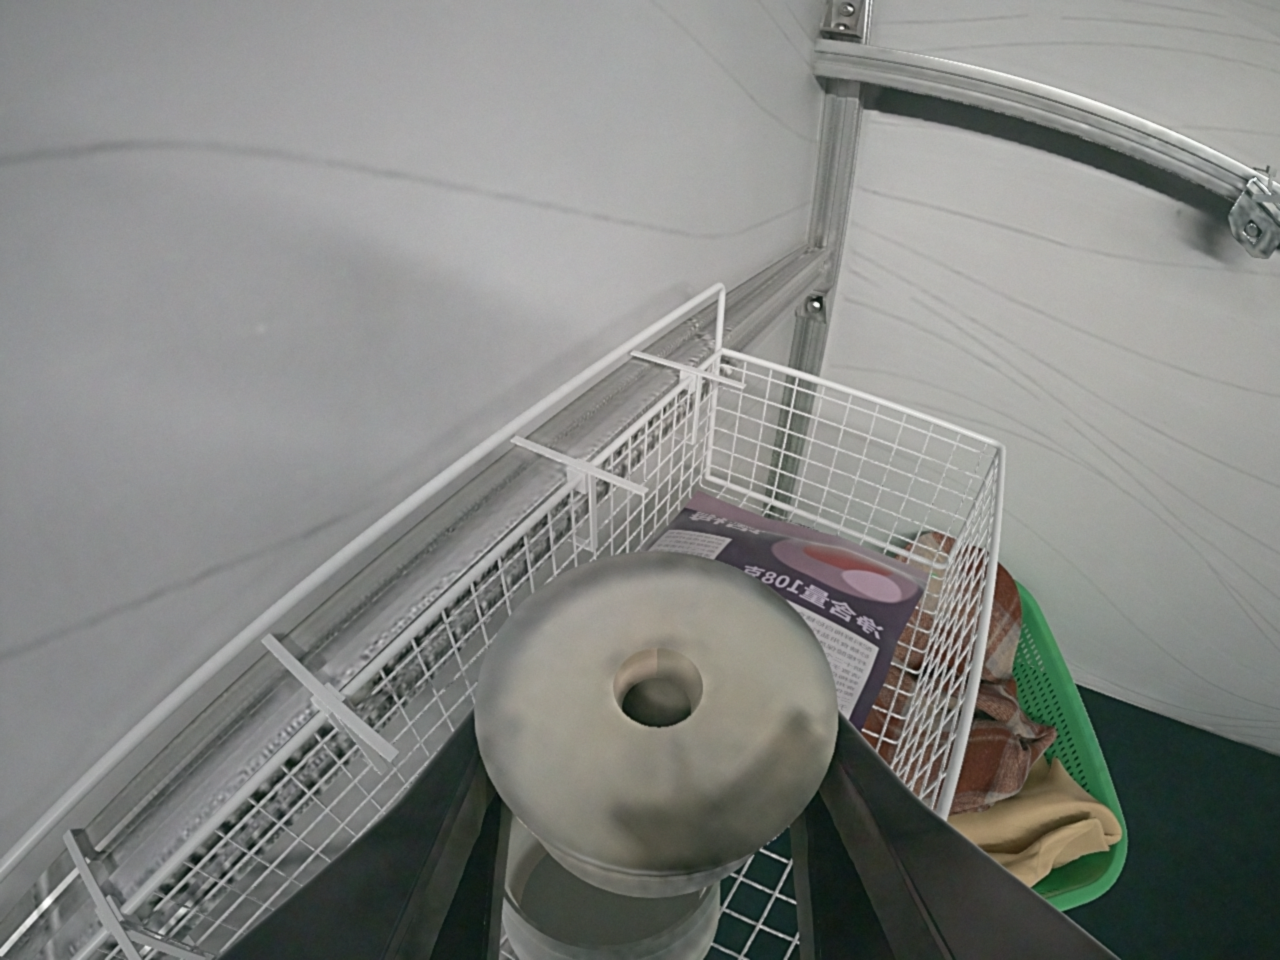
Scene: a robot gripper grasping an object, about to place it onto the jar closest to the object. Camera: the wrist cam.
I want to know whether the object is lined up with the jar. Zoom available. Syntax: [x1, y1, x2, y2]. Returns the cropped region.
[290, 410, 840, 960]
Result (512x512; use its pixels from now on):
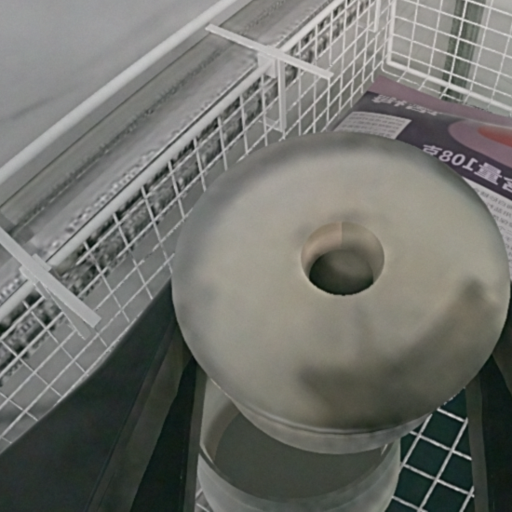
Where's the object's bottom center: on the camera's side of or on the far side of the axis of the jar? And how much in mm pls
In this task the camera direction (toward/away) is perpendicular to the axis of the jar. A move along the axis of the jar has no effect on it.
far side, 10.4 mm
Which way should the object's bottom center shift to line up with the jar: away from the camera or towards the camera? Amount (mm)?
towards, 10.4 mm
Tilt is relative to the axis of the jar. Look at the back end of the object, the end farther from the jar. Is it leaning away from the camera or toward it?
Toward it
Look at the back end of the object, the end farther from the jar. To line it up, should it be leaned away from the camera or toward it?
Away
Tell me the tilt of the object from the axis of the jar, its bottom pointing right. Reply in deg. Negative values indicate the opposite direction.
1
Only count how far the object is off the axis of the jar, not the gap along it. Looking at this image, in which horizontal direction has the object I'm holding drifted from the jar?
To the right.
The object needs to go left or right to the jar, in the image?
Left
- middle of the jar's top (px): [292, 399]
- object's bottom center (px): [337, 333]
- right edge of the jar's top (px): [403, 396]
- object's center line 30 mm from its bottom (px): [341, 274]
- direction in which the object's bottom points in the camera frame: [0.00, 0.71, 0.70]
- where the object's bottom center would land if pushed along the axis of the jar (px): [335, 355]
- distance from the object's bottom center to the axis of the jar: 13.9 mm
